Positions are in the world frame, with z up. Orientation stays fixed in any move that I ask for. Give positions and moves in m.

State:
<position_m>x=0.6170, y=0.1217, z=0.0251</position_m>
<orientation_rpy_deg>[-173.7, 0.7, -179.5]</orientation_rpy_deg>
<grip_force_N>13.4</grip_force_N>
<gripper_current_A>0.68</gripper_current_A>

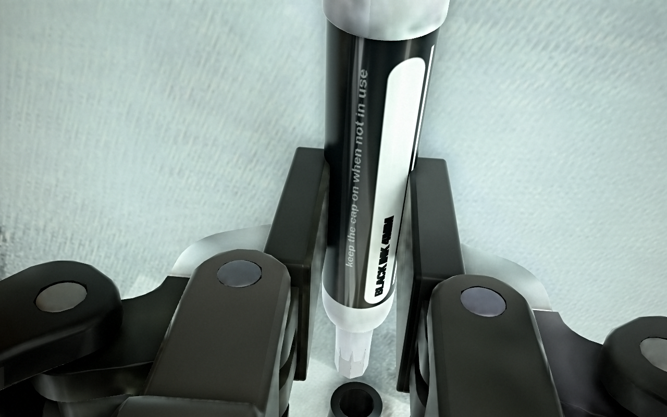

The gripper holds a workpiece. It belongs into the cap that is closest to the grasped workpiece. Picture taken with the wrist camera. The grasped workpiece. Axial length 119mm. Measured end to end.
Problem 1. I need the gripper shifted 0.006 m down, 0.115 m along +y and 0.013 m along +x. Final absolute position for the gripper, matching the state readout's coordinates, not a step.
x=0.6300, y=0.2367, z=0.0191
